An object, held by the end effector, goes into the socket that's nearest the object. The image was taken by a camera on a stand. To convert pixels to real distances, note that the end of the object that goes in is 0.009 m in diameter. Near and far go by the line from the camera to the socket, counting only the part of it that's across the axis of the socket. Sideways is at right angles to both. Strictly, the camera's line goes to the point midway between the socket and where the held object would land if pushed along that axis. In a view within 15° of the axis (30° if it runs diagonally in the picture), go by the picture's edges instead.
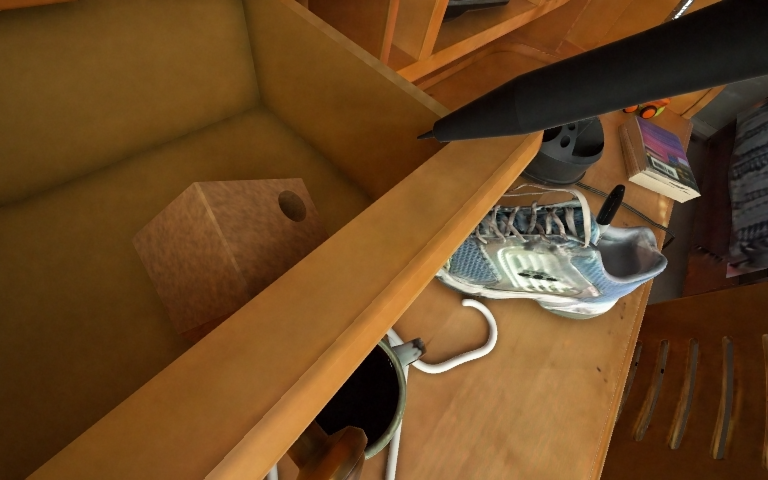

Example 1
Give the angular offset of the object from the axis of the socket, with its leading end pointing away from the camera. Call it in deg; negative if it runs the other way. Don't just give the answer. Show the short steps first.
If it were straight, the object would be seen about 78° from end-on
It's seen about 58° from end-on
Its rear end leans 78 - 58 = 20° toward the camera, so its leading end points away from the camera
Answer: 20

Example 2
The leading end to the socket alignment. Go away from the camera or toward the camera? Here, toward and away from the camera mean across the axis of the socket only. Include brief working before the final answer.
Leading end at [417, 138], socket at [293, 206]
Gap along the axis ≈ 39.8 mm
Pushed straight in, it lands at [289, 215]
Its miss has a component of 7.7 px toward the camera
Scale that way ≈ 2.41 px/mm
Offset = 7.7 / 2.41 = 3.2 mm
Answer: Away

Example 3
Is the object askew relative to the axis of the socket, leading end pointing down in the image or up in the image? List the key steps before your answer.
Leading end at [417, 138]
30 mm back along its center line: [599, 78]
If it were straight, that would be at [582, 39]
The difference has a component of 39.1 px down in the image
At about 7.08 px/mm, that's 39.1 / 7.08 = 5.5 mm
Its rear end leans asin(5.5 / 30) = 11° that way, so its leading end points up in the image
Answer: Up
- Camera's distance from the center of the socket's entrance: 8.3 cm
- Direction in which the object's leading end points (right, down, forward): [-0.75, 0.03, 0.66]
